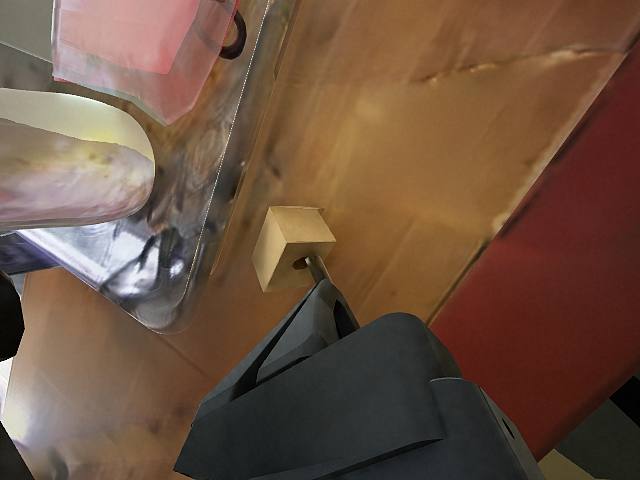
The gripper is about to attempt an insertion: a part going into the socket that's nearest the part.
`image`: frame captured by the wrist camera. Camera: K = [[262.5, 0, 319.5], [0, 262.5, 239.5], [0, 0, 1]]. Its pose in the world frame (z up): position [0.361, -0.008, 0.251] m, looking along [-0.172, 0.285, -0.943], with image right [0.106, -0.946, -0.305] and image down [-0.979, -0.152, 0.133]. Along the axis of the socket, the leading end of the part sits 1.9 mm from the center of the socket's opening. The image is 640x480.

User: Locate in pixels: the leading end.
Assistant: (312, 256)
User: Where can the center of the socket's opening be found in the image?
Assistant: (303, 263)
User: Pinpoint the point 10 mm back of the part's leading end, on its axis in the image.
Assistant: (318, 271)
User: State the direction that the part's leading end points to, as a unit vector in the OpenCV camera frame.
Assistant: [-0.40, -0.80, 0.45]
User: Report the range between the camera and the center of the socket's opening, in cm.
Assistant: 16.1 cm
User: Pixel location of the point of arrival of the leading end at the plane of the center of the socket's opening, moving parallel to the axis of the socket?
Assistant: (310, 254)
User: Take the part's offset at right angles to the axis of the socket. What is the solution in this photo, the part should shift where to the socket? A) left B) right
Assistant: A
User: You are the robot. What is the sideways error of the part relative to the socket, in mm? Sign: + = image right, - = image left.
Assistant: +6 mm
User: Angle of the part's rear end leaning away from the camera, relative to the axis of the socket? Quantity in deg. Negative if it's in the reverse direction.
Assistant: +8
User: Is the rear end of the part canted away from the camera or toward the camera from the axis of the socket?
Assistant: Away
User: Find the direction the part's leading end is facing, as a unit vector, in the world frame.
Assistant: [0.66, 0.63, -0.41]
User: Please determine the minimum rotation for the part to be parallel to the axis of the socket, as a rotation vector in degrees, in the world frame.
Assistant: [-3, 6, 5]
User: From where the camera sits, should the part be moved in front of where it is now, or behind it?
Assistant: behind
